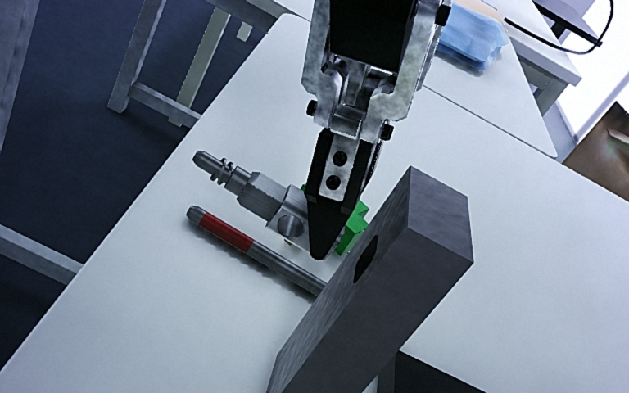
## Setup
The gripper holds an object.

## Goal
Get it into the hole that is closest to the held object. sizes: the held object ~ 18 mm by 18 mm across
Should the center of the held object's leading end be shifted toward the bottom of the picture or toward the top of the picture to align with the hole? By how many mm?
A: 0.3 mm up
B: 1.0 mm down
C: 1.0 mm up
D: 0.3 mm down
B
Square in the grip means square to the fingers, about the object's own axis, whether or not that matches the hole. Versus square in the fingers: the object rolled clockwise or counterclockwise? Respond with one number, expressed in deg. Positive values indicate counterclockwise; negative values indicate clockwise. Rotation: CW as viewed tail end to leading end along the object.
-1
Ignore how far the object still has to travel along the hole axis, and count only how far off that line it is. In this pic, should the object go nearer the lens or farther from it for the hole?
Nearer
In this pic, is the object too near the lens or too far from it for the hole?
Too far
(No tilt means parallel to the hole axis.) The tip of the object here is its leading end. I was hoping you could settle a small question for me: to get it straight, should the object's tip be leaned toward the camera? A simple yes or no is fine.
Yes
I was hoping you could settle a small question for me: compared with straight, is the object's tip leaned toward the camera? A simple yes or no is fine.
No
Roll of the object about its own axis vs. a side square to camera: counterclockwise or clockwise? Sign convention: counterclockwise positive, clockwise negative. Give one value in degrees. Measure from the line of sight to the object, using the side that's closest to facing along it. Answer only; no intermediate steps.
-34
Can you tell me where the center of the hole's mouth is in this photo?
(365,258)
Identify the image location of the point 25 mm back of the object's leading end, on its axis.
(285,210)
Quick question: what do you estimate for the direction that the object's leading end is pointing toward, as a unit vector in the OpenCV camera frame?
[0.84, 0.52, 0.15]
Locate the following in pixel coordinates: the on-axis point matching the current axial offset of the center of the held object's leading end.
(339,244)
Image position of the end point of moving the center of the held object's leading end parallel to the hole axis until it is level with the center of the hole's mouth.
(360,253)
